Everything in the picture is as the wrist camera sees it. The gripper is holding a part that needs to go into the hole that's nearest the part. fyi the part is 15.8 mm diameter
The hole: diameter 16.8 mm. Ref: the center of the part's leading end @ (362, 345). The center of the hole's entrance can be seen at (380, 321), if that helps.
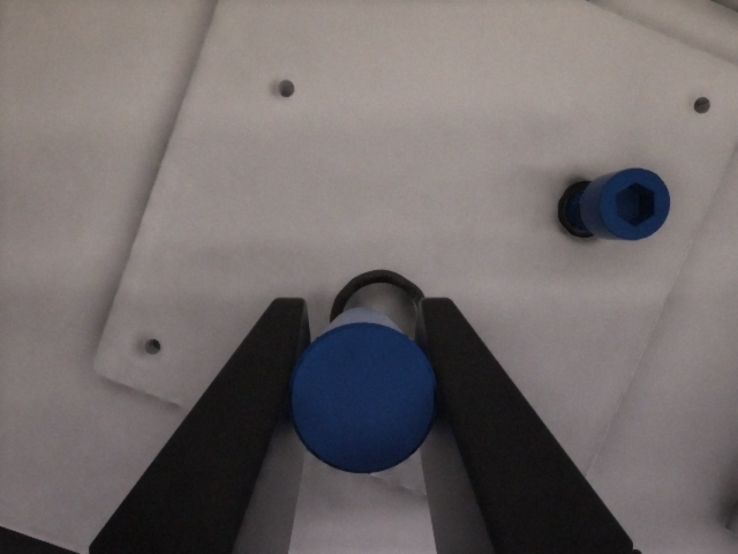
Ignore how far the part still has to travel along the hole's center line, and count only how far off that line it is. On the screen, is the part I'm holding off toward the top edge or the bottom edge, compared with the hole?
bottom
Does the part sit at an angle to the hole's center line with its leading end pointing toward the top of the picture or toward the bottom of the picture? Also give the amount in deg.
down, 7 deg
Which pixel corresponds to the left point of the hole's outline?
(341, 321)
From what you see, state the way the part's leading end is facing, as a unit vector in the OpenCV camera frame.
[-0.02, 0.03, 1.00]
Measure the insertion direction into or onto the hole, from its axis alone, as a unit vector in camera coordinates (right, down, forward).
[-0.02, -0.09, 1.00]
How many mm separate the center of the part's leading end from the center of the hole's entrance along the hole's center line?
Unclear from nearly end-on: about 0 to 8 mm. A look from the side would help.
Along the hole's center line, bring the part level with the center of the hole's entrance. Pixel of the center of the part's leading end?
(362, 340)
